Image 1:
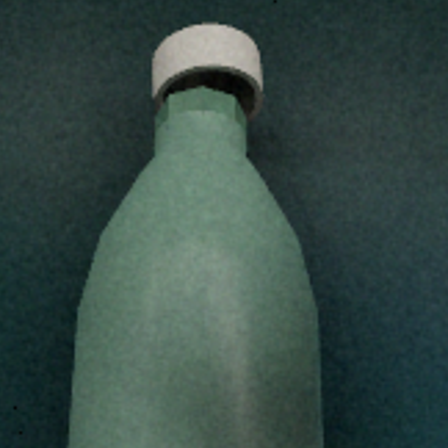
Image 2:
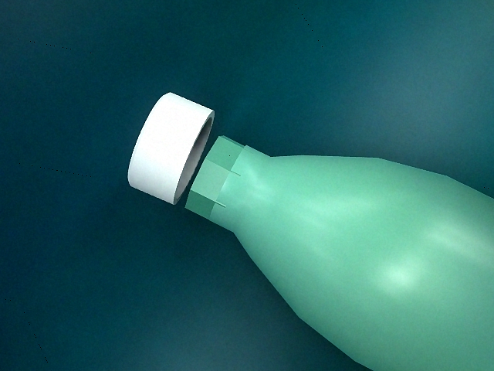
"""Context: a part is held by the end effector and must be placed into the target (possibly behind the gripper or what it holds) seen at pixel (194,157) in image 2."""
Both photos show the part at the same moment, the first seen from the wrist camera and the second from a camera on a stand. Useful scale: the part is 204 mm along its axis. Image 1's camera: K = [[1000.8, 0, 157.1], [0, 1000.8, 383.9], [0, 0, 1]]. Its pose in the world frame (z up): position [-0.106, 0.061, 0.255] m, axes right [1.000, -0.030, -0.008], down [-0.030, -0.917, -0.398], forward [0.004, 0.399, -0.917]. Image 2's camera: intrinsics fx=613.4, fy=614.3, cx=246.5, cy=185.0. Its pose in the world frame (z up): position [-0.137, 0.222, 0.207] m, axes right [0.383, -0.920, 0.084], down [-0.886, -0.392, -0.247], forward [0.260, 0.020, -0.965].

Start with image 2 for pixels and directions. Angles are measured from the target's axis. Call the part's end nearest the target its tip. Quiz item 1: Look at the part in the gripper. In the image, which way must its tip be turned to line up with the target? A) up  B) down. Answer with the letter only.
B
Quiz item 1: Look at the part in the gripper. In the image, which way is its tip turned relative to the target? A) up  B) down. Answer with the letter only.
A
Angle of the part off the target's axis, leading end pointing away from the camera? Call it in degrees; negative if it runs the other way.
1
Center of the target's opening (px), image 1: [208, 102]
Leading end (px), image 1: [200, 117]
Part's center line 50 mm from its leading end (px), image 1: [197, 273]
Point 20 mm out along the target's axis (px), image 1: [212, 162]
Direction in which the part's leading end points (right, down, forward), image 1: [0.03, -0.91, 0.41]
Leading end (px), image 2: [204, 171]
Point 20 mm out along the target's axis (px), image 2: [256, 184]
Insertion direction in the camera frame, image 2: [-0.92, -0.39, 0.02]
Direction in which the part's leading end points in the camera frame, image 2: [-0.90, -0.44, 0.05]
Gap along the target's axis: 4 mm
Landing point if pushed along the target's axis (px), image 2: [191, 165]
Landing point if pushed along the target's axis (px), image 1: [200, 104]
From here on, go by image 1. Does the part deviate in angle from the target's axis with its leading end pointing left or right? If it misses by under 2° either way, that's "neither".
Right
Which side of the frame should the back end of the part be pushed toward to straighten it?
Right
